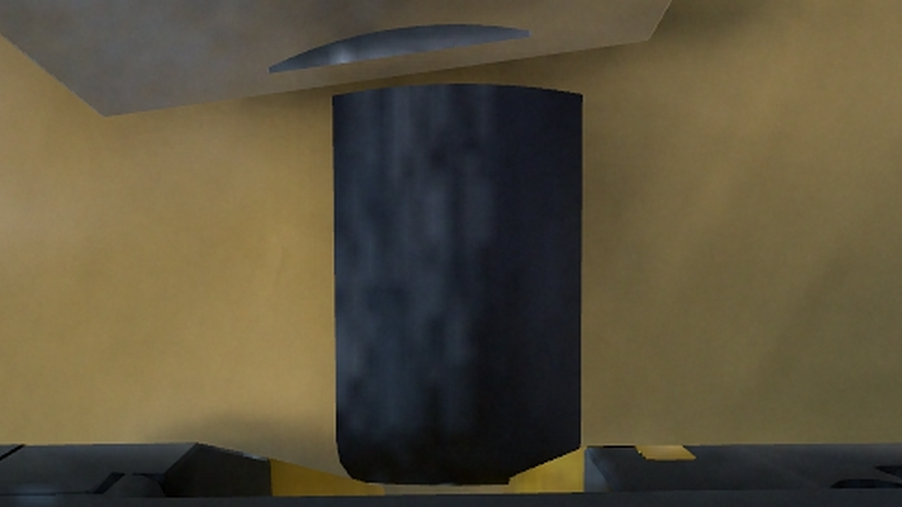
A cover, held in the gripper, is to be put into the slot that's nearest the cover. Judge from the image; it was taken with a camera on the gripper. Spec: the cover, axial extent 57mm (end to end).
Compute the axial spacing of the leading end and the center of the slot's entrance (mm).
5.6

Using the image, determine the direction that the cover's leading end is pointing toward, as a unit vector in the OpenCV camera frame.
[0.00, -1.00, -0.05]

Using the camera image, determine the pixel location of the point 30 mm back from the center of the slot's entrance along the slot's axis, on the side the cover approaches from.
(428, 258)

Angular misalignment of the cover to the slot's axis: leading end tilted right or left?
right

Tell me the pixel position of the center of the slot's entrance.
(398, 42)

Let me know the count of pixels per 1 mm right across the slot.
7.4

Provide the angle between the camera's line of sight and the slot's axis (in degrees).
62

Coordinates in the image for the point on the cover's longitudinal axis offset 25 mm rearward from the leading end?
(457, 266)

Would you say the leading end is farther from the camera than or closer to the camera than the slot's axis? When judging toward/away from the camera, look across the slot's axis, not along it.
farther

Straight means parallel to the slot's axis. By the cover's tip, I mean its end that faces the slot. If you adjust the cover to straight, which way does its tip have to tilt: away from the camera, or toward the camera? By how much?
Away from the camera, 7 degrees

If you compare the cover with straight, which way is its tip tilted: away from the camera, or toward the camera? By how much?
Toward the camera, 7 degrees

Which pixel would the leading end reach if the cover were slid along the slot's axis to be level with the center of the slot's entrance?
(452, 53)

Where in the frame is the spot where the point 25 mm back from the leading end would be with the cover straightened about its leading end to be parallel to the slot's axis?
(482, 261)

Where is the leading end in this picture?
(457, 90)
